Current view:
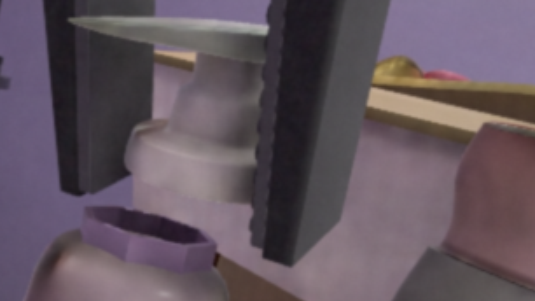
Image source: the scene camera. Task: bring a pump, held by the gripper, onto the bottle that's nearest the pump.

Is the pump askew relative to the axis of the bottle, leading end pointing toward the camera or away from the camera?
away

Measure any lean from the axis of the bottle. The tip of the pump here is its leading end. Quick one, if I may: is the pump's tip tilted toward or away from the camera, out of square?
Away

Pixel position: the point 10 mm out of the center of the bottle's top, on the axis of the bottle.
(161, 173)

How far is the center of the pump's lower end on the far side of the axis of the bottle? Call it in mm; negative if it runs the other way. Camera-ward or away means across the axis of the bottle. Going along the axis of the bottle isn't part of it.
-0.4

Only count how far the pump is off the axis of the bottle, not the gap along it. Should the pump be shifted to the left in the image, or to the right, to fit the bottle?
It should be shifted to the left.

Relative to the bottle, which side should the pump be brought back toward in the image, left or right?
Left

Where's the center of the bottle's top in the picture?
(148, 223)

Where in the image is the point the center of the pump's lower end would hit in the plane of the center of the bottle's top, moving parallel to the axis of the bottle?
(190, 235)

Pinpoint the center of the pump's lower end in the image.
(205, 176)

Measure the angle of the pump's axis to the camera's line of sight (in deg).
73 degrees

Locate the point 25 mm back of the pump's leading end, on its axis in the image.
(229, 42)

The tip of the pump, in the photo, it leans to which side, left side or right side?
right

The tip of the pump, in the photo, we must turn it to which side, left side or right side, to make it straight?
left

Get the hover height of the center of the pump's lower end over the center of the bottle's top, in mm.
11.6 mm
